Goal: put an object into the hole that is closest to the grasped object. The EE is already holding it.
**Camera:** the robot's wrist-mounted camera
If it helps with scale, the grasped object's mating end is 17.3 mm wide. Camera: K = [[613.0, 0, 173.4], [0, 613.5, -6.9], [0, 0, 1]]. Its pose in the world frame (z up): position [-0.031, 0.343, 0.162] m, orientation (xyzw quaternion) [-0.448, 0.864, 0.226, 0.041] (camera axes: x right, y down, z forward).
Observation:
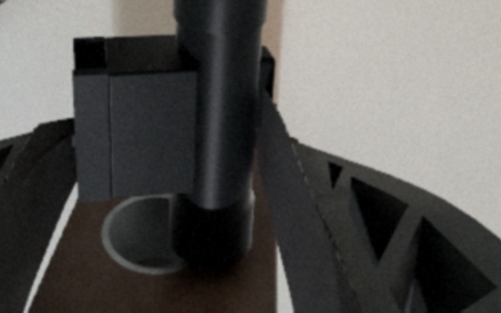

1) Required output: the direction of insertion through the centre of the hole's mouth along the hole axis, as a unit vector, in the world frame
[-0.77, 0.63, 0.00]

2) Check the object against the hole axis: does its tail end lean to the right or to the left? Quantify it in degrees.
Left, 0.3°

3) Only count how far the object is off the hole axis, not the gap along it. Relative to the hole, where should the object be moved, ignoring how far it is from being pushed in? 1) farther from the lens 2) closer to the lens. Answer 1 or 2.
1

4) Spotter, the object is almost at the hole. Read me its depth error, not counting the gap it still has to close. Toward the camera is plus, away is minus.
+4 mm

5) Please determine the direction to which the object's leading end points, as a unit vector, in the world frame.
[-0.78, 0.62, 0.03]

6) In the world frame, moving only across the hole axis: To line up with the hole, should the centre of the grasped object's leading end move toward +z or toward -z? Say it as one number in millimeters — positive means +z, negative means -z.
-1

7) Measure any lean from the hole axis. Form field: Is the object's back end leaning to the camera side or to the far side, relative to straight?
The back end leans 1.9° to the far side.

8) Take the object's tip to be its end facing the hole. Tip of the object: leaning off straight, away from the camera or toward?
Toward

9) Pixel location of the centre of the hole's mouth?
[156, 230]

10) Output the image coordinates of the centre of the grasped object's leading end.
[210, 241]

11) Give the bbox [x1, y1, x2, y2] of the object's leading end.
[169, 213, 251, 272]

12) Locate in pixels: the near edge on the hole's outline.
[153, 268]

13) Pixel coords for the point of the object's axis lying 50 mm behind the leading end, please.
[219, 24]

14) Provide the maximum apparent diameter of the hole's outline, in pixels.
96 px

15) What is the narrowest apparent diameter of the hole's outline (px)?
70 px

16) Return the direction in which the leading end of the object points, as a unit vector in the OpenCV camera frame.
[-0.01, 0.94, 0.34]

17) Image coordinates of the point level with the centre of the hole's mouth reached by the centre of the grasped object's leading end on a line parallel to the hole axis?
[209, 246]

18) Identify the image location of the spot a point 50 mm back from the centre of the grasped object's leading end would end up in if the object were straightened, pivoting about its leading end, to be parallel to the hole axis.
[220, 27]

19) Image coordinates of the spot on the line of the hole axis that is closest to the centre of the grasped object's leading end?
[157, 225]
